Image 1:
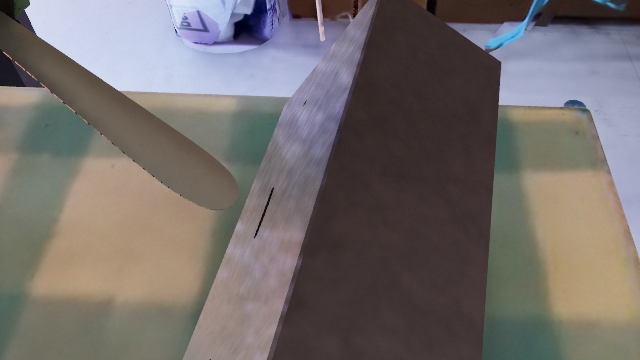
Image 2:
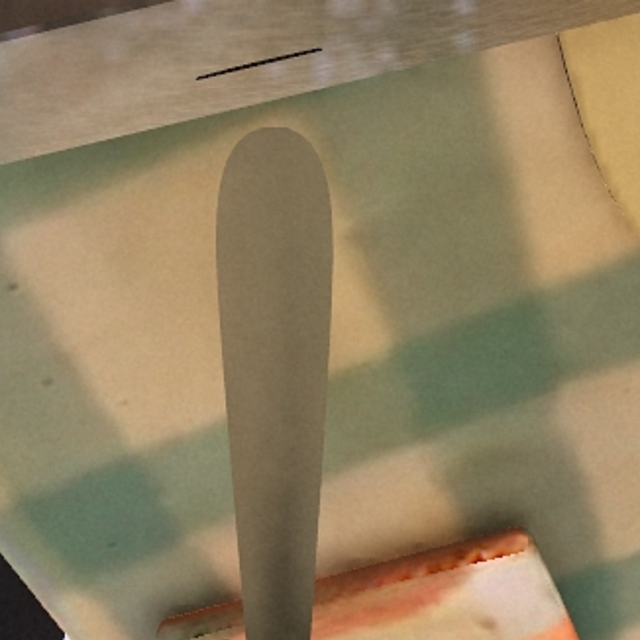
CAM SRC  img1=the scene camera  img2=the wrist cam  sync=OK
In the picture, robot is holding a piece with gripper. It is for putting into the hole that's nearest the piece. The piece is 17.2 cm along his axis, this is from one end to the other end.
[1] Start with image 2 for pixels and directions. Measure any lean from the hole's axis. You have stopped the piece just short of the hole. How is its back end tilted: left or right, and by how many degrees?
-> Left, 13°
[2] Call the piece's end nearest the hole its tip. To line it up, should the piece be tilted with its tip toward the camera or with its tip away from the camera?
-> Tilt it 6° with its tip away from the camera.
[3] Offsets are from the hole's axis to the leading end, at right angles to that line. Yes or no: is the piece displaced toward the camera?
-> No
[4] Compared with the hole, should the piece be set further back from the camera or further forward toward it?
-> Further forward
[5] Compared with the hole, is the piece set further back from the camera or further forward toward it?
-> Further back
